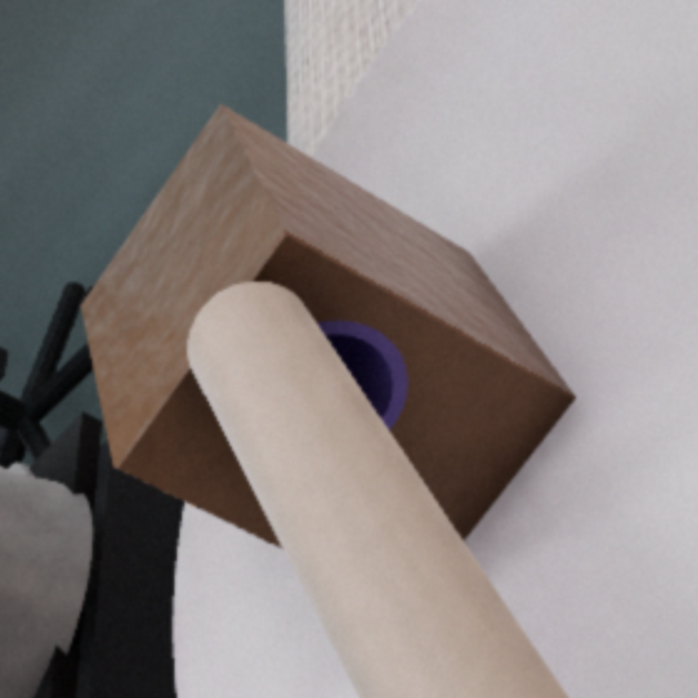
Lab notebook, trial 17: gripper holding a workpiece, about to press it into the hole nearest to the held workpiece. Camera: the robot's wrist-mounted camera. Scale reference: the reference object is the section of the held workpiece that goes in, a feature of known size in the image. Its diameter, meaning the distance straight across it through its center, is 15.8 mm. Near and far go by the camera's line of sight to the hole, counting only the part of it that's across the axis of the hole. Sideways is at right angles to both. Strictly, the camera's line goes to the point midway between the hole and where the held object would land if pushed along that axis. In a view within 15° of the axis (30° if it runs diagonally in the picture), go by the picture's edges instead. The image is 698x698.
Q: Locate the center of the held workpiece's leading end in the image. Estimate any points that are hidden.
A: [244, 331]

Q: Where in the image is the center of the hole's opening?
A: [328, 393]

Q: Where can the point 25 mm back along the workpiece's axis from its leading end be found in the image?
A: [310, 442]

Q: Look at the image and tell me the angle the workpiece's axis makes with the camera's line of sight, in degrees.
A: 34

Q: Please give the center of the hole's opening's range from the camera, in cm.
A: 21.1 cm

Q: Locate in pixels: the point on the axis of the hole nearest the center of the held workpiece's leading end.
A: [334, 405]

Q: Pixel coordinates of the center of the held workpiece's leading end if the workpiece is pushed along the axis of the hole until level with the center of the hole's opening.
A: [240, 319]

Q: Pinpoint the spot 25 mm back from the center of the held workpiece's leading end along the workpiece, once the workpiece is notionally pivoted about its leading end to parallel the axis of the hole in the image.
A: [287, 439]

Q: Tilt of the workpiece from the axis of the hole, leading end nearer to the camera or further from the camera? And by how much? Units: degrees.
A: 4 degrees nearer

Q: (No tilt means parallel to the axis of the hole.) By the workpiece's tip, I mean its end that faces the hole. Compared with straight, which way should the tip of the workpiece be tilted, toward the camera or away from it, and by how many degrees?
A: Away from the camera, 4°

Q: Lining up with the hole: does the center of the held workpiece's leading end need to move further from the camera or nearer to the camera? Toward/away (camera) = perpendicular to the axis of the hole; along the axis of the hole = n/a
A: further

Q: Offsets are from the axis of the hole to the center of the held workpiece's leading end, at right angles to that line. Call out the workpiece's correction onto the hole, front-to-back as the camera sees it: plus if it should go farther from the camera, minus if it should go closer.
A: +15 mm

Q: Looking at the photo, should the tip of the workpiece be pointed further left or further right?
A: It should be pointed further right.

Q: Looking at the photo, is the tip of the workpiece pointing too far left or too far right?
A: It's pointing too far left.

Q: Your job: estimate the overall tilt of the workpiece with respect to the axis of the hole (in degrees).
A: 6
